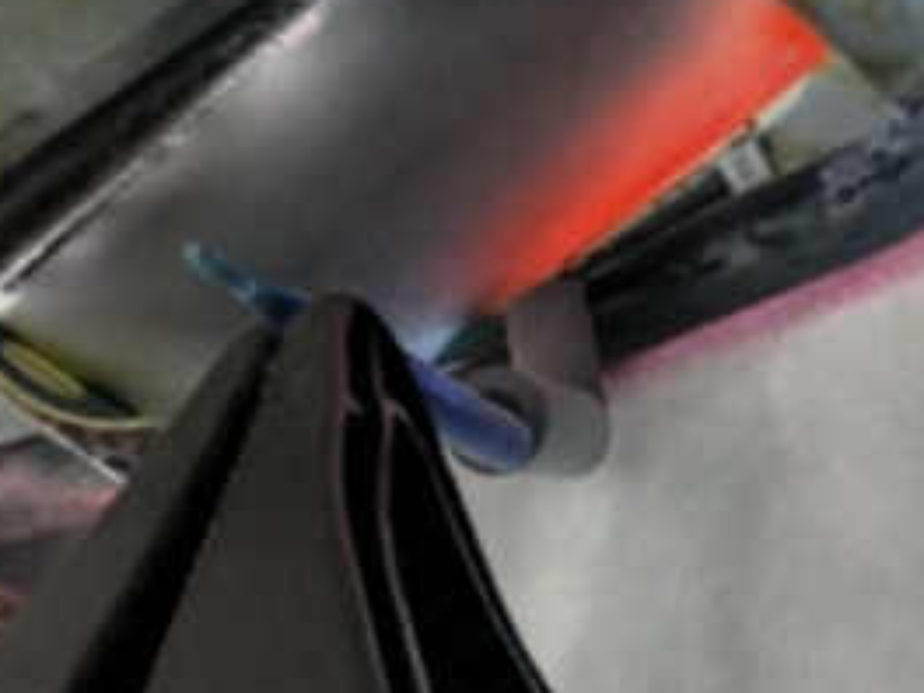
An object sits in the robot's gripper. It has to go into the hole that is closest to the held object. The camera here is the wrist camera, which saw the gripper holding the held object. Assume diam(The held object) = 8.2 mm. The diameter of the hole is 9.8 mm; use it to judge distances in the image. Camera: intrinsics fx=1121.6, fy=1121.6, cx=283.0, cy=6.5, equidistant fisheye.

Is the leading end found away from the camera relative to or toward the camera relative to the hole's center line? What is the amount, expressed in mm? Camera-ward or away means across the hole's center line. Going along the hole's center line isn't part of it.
Toward, 3.3 mm
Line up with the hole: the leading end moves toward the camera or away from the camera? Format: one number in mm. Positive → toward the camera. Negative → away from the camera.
-3.3
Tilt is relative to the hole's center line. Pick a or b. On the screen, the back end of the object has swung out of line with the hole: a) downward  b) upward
b
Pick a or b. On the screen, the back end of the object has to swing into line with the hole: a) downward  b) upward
a
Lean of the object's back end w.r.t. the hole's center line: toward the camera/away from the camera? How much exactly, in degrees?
Toward, 1°
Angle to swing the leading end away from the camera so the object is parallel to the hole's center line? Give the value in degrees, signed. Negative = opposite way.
-1
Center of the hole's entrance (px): (493, 420)
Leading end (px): (506, 444)
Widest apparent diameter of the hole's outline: 65 px
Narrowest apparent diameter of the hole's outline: 60 px
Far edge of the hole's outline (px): (463, 415)
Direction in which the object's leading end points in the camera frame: [0.45, 0.50, 0.74]
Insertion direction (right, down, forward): [0.50, 0.40, 0.77]
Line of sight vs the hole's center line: 20°
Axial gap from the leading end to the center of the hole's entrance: 1.7 mm
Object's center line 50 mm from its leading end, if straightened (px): (356, 418)
